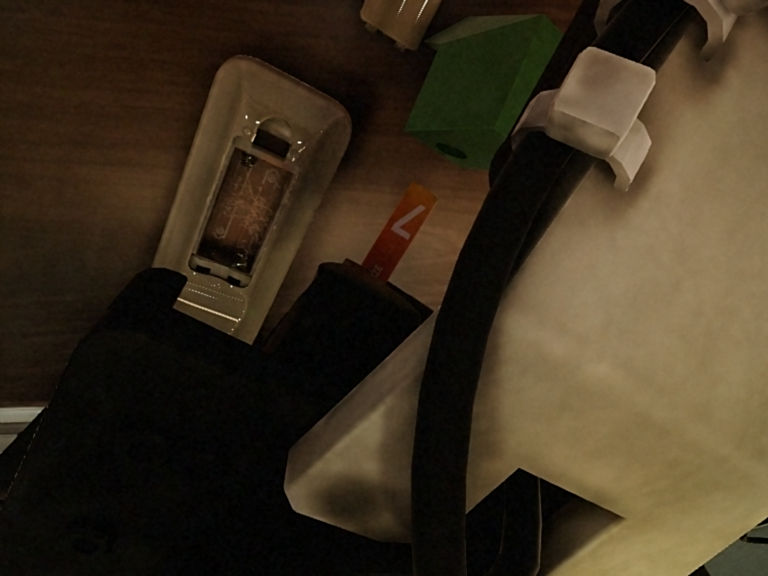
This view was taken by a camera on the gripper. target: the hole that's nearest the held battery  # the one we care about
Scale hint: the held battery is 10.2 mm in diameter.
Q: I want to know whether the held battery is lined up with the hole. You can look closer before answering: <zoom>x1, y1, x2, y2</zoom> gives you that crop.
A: <zoom>300, 90, 520, 310</zoom>
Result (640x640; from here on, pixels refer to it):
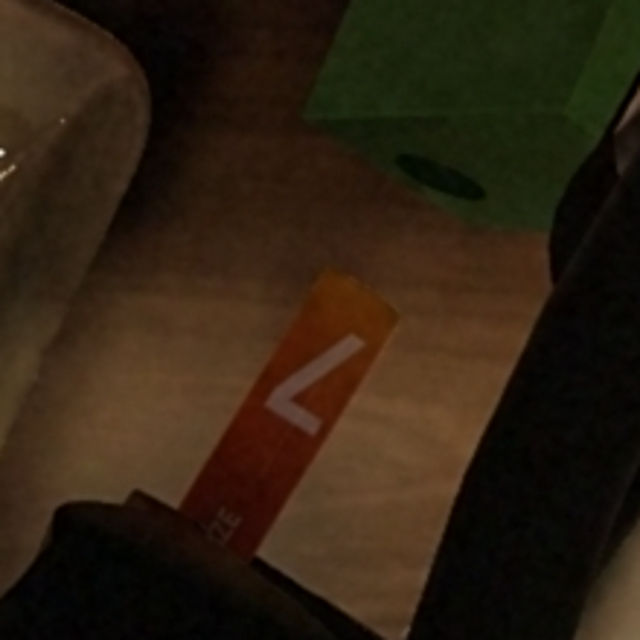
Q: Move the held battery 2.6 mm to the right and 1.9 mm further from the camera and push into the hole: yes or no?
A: No. Swing the held battery's back end 8.6° to the right and 3.4° nearer to the camera, pivoting on its leading end. Then make that move, and guide it straight in.
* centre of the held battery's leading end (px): (365, 291)
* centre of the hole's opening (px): (440, 177)
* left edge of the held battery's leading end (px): (326, 266)
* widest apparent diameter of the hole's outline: 99 px
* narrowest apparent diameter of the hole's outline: 26 px
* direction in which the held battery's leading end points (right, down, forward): [0.53, -0.84, -0.12]
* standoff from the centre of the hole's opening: 14.9 mm
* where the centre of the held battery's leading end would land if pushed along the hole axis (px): (420, 164)
